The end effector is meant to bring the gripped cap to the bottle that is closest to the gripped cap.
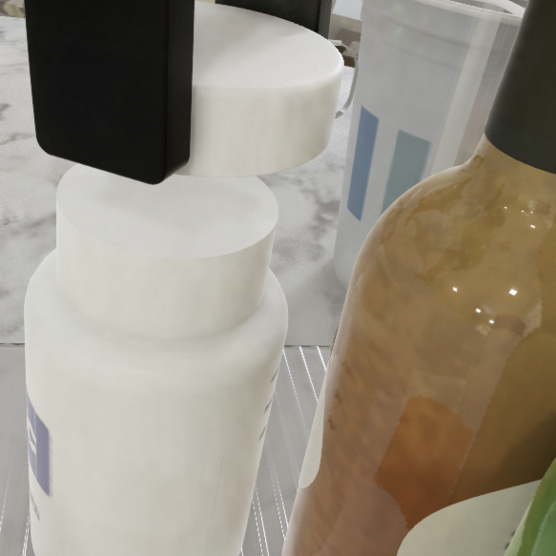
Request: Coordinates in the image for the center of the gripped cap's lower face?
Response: (195, 114)
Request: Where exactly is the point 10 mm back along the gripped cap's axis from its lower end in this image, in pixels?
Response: (201, 57)
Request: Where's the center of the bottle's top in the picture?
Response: (170, 194)
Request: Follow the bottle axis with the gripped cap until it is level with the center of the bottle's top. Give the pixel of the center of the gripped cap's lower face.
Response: (185, 200)
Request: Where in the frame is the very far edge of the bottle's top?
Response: (176, 147)
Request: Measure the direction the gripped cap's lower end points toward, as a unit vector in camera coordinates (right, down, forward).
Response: [-0.13, 0.86, 0.49]
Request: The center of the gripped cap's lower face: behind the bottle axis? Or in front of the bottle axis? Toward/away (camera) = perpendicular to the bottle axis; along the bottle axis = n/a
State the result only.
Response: In front
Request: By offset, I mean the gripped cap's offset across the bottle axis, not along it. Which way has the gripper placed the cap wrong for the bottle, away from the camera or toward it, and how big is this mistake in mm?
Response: Toward the camera, 1.6 mm.
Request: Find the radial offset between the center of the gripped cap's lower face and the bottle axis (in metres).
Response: 0.0033 m
